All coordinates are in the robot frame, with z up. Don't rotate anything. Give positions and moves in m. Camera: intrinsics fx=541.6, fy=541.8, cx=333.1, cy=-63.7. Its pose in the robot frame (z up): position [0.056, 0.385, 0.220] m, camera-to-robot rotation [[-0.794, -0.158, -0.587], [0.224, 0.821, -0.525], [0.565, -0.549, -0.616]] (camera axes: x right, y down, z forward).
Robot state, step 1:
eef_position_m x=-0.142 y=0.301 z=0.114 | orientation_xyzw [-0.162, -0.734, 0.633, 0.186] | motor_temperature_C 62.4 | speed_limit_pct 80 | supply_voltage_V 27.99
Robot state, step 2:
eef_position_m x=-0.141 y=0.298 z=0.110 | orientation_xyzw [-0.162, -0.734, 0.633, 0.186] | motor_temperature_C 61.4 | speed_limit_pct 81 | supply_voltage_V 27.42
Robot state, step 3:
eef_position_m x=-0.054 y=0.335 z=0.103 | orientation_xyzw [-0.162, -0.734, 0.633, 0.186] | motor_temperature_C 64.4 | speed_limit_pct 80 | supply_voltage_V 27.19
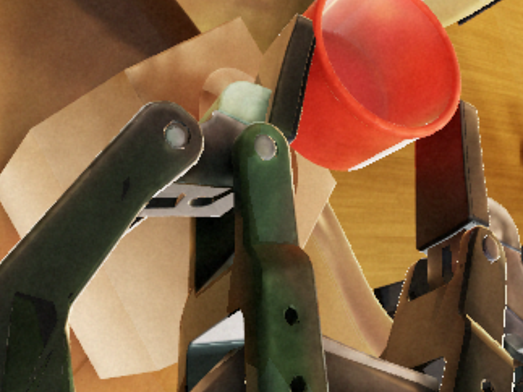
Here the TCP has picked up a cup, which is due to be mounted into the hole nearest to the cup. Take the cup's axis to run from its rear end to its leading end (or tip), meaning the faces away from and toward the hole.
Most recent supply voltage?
27.19 V
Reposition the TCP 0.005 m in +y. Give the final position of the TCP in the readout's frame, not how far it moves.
x=-0.054 y=0.340 z=0.103
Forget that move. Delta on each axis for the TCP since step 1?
x=0.088 y=0.034 z=-0.011
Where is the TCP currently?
x=-0.054 y=0.335 z=0.103
